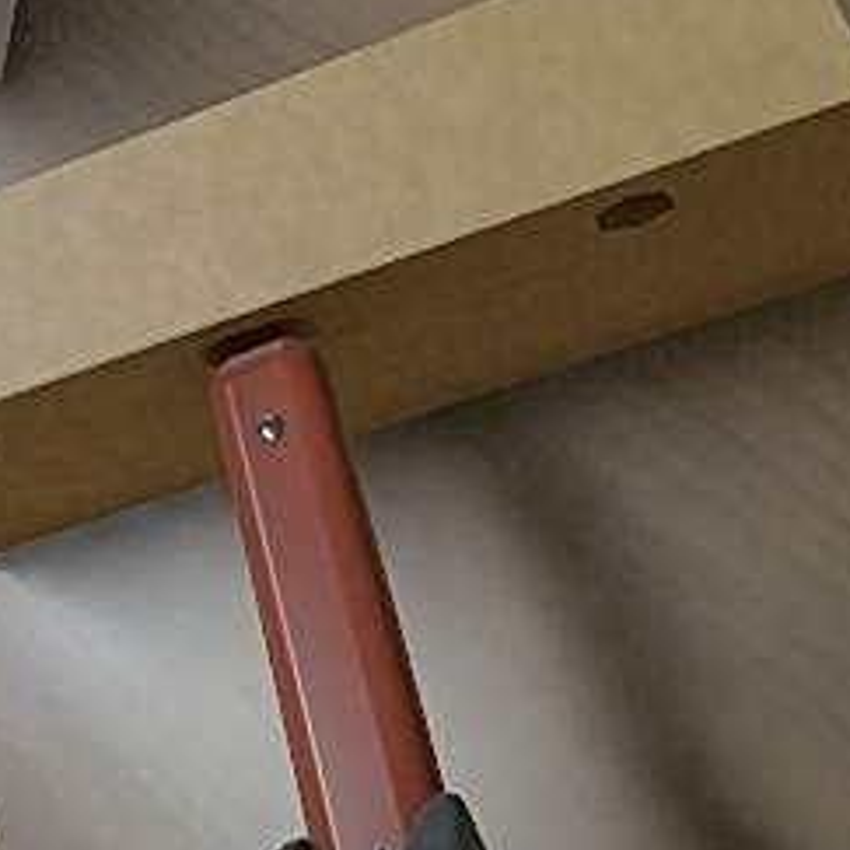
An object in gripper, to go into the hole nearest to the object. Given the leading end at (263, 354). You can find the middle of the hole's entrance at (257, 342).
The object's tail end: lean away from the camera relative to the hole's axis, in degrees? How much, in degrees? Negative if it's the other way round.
-6
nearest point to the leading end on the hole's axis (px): (262, 364)
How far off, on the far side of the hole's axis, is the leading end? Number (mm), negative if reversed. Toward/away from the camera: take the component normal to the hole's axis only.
-4
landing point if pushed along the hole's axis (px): (257, 331)
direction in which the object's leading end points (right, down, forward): [-0.20, -0.80, 0.57]
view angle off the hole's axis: 69°
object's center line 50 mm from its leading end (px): (350, 702)
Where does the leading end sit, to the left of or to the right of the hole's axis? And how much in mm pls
0 mm
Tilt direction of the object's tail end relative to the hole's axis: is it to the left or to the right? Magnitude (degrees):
right, 1°
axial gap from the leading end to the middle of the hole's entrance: 4 mm
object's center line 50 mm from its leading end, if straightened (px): (347, 712)
